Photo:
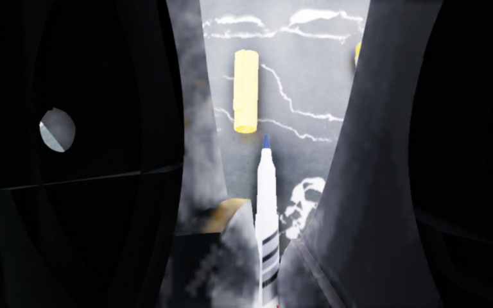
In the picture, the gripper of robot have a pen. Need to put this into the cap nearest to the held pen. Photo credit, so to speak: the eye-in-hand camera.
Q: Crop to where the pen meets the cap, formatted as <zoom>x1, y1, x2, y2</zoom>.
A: <zoom>220, 100, 320, 200</zoom>
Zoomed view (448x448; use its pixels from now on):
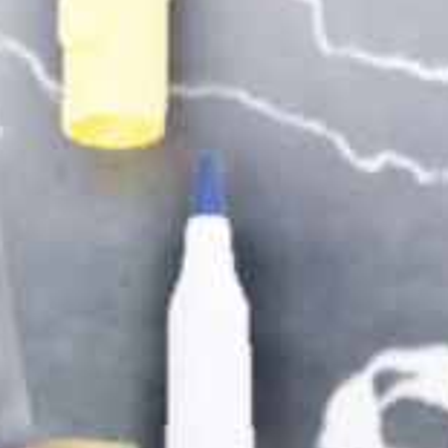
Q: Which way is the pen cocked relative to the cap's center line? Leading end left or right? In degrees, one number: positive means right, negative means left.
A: 0
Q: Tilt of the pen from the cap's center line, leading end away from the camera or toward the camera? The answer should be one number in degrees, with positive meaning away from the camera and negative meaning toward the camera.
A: 1
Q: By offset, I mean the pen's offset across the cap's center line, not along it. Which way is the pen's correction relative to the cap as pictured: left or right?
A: Left
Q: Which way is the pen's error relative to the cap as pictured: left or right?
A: Right
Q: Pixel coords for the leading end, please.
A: (207, 153)
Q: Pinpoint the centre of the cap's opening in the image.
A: (113, 132)
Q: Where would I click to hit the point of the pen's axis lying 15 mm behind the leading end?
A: (208, 290)
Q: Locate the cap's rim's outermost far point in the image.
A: (115, 146)
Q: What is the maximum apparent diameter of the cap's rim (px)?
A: 88
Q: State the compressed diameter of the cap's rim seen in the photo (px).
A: 30
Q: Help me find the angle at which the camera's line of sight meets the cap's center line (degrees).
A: 70
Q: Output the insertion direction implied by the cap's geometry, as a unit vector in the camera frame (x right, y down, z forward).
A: [0.02, -0.97, 0.22]
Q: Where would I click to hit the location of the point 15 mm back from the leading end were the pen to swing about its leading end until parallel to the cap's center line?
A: (208, 291)
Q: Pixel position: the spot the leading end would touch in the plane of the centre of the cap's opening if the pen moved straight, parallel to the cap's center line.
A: (207, 136)
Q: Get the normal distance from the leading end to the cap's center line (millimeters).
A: 10.1
